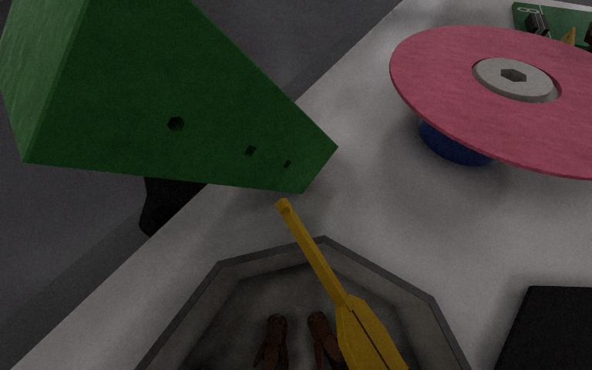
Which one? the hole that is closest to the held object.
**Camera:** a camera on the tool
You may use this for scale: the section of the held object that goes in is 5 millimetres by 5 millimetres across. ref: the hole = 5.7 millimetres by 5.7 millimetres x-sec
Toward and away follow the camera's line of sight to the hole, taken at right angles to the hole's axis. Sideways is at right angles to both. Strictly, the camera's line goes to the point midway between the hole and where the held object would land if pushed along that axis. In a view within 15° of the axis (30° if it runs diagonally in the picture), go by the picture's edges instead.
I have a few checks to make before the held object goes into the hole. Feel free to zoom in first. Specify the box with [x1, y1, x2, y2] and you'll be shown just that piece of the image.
[210, 130, 360, 280]
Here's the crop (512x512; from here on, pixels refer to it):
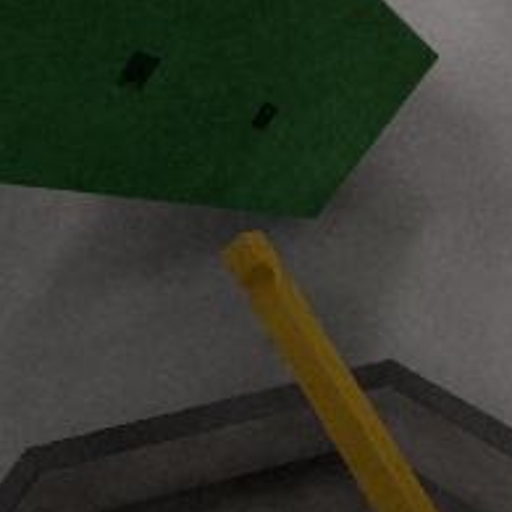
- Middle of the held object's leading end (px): (240, 241)
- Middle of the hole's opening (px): (138, 71)
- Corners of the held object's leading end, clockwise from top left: (218, 252), (243, 230), (262, 230), (238, 250)
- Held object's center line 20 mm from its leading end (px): (316, 365)
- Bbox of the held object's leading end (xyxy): [218, 230, 262, 252]
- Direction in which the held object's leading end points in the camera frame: [-0.52, -0.79, 0.32]
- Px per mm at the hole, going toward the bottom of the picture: 7.0
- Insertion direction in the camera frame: [-0.68, -0.62, 0.39]
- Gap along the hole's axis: 25 mm
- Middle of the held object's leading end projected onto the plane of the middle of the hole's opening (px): (133, 135)
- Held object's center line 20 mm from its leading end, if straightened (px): (341, 341)
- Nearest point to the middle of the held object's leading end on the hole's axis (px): (255, 180)

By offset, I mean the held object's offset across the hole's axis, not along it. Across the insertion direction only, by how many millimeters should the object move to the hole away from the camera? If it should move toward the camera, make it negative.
-10 mm

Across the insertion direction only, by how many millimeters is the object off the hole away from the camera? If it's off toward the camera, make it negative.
+10 mm

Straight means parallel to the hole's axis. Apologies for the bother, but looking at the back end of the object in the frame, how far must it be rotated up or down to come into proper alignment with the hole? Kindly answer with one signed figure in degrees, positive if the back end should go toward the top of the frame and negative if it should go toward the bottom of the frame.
+13°

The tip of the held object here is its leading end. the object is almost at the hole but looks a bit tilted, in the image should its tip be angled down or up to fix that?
its tip should be angled down.

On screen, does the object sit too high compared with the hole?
No
